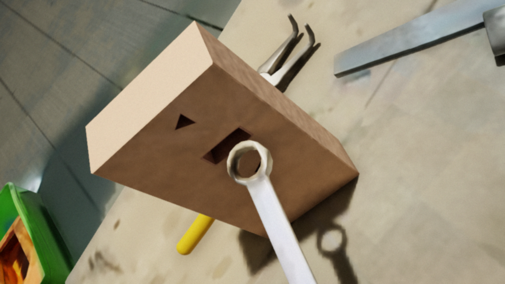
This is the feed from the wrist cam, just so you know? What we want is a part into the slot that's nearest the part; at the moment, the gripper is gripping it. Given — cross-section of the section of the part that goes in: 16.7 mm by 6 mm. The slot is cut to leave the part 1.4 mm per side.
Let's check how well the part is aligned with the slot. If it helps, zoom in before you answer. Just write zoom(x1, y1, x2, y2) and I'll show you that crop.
zoom(100, 4, 380, 284)
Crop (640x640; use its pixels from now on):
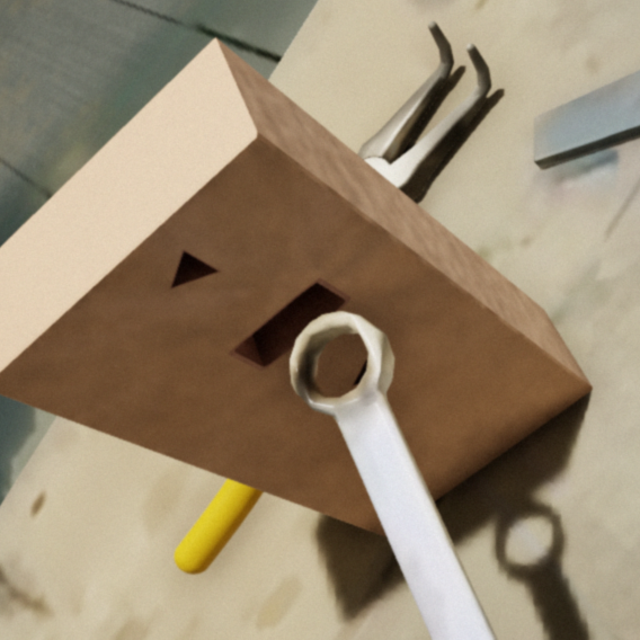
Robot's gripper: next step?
Swing the part's rear end 16 degrees closer to the camera, pivoting on its leading end. Twist it 7 degrees counterclockwise, as seen from its rear end. Move the part 5.4 mm left and 2.2 mm farther from the camera. Then slide it straight in.
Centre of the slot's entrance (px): (290, 326)
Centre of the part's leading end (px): (323, 322)
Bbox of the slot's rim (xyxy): [232, 281, 347, 368]
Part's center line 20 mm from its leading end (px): (370, 428)
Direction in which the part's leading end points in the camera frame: [-0.39, -0.84, 0.38]
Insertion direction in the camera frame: [-0.32, -0.71, 0.63]
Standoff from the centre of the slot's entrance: 3.6 mm
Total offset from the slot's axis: 5.8 mm
